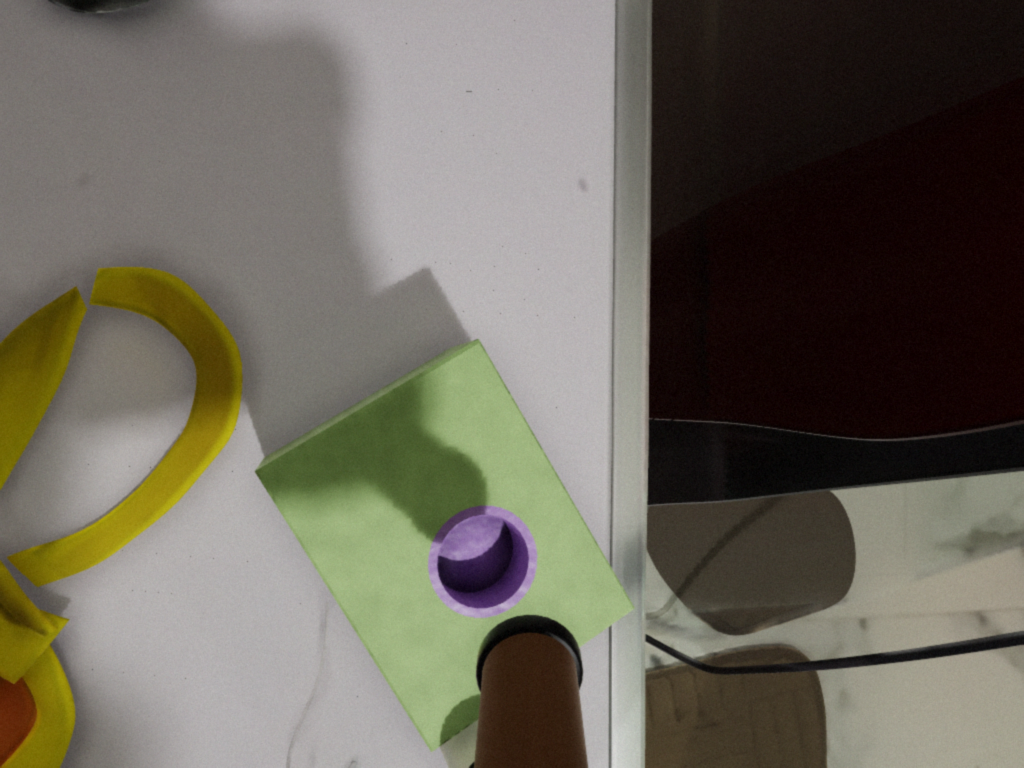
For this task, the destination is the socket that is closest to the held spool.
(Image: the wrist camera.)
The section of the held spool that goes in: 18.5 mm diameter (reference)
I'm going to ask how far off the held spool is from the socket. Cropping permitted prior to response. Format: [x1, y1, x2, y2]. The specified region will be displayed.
[350, 398, 720, 768]
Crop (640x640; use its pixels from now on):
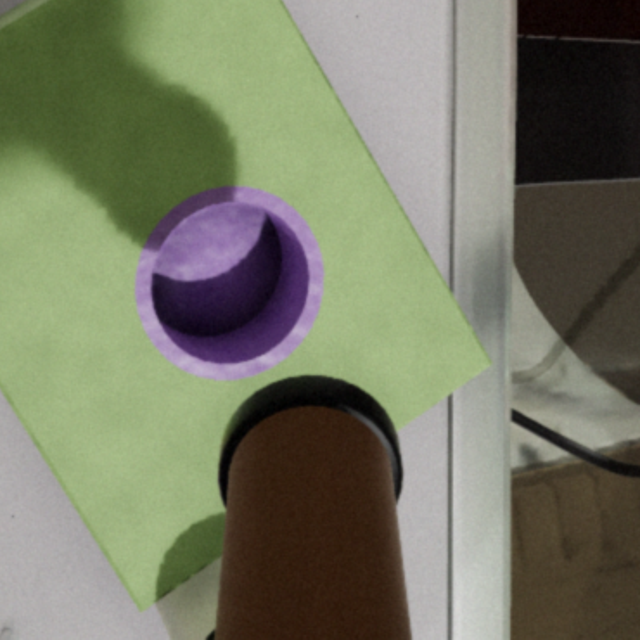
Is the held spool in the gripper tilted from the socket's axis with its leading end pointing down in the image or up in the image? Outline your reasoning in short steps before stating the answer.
Leading end at (309, 454)
20 mm back along its center line: (315, 579)
If it were straight, that would be at (368, 525)
The difference has a component of 53.2 px down in the image
At about 11.29 px/mm, that's 53.2 / 11.29 = 4.7 mm
Its rear end leans asin(4.7 / 20) = 14° that way, so its leading end points up in the image
So: up
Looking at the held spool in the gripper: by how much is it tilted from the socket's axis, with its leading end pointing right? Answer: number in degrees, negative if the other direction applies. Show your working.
Leading end at (309, 454)
20 mm back along its center line: (315, 579)
If it were straight, that would be at (368, 525)
The difference has a component of 50.0 px left
At about 10.85 px/mm, that's 50.0 / 10.85 = 4.6 mm
Its rear end leans asin(4.6 / 20) = 13° that way, so its leading end points right
So: 13
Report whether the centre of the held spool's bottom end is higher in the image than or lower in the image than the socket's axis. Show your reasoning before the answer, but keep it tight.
Leading end at (309, 454), socket at (231, 282)
Gap along the axis ≈ 41.8 mm
Pushed straight in, it lands at (227, 352)
Its miss has a component of 69.3 px down in the image
Scale that way ≈ 7.62 px/mm
Offset = 69.3 / 7.62 = 9.1 mm
So: lower
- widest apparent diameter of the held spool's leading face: 180 px
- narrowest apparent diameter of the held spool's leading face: 161 px
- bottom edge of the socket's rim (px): (231, 364)
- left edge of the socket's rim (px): (150, 287)
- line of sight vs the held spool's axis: 32°
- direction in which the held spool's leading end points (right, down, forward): [0.00, -0.23, 0.97]
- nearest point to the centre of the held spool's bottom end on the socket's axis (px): (314, 364)
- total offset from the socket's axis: 9.1 mm
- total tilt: 19°
